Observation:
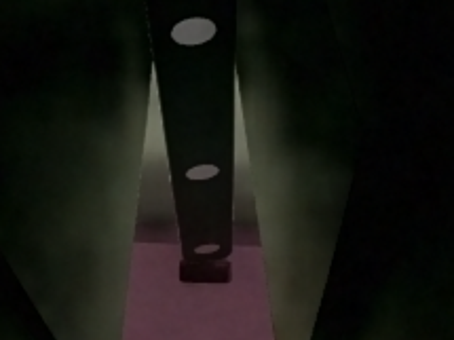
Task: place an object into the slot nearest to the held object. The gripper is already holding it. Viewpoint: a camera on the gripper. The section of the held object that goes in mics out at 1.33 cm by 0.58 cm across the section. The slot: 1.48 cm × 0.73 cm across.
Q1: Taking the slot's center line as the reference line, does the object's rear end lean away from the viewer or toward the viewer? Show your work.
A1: If it were straight, the object would be seen about 24° from end-on
It's seen about 19° from end-on
Its rear end leans 24 - 19 = 5° toward the viewer, so its leading end points away from the viewer
Answer: toward
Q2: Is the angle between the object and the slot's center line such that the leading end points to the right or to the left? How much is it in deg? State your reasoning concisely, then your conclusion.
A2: Leading end at (206, 253)
50 mm back along its center line: (202, 177)
If it were straight, that would be at (219, 158)
The difference has a component of 14.2 px to the left
At about 4.81 px/mm, that's 14.2 / 4.81 = 3.0 mm
Its rear end leans asin(3.0 / 50) = 3° that way, so its leading end points to the right
Answer: 3 degrees right
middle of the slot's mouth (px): (205, 271)
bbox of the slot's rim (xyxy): [178, 259, 231, 283]
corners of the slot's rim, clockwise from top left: (179, 259), (231, 260), (231, 283), (178, 282)
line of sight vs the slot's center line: 23 degrees
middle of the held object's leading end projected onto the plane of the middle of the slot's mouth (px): (204, 271)
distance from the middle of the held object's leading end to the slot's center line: 0.3 mm
